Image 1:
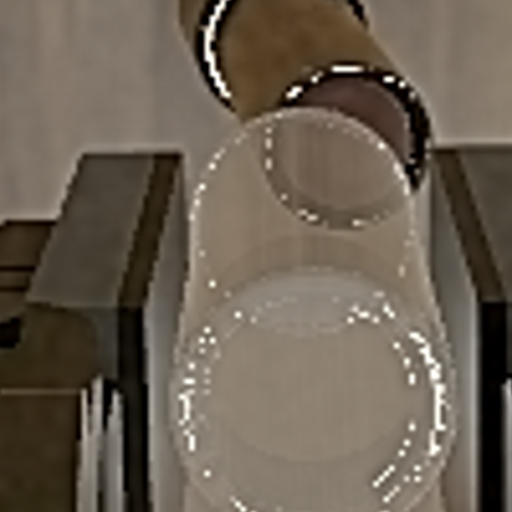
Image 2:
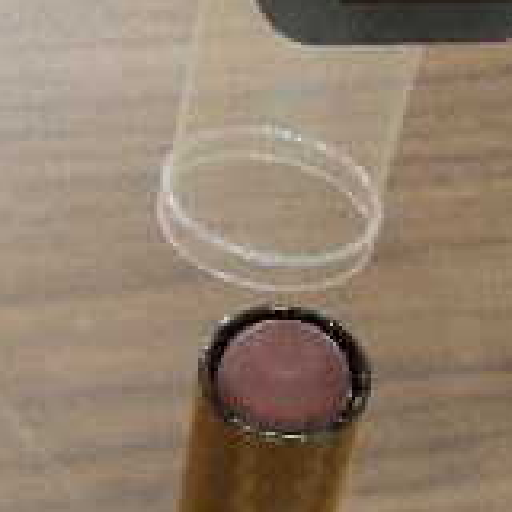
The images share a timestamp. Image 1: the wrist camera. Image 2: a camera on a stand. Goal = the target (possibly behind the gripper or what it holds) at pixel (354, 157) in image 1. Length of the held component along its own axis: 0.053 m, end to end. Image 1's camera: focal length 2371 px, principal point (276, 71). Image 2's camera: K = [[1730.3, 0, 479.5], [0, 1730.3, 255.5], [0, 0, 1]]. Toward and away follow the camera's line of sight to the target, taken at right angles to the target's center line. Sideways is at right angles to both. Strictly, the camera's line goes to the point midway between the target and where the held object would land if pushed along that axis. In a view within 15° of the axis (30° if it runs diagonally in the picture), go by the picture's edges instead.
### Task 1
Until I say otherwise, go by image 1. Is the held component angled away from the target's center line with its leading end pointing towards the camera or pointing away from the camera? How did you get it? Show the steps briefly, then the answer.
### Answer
Leading end at (302, 217)
50 mm back along its center line: (313, 397)
If it were straight, that would be at (427, 464)
The difference has a component of 109.4 px towards the camera
At about 15.17 px/mm, that's 109.4 / 15.17 = 7.2 mm
Its rear end leans asin(7.2 / 50) = 8° that way, so its leading end points away from the camera
Answer: away
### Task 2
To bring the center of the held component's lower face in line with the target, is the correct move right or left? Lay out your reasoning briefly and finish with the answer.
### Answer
Leading end at (302, 217), target at (354, 157)
Gap along the axis ≈ 9.5 mm
Pushed straight on, it lands at (286, 183)
Its miss has a component of 72.5 px left
Scale that way ≈ 11.78 px/mm
Offset = 72.5 / 11.78 = 6.2 mm
Answer: right
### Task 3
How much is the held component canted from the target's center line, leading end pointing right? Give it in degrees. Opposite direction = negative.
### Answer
5
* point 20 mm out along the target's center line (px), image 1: (399, 229)
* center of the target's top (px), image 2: (291, 346)
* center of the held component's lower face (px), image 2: (266, 221)
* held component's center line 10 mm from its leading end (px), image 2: (289, 123)
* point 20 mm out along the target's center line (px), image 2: (324, 182)
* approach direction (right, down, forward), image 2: [-0.21, 0.67, 0.72]
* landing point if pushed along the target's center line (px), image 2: (253, 296)
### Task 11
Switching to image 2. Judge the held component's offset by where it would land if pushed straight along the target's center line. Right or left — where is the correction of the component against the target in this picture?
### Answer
Right
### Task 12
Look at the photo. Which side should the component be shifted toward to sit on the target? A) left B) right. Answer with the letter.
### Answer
B
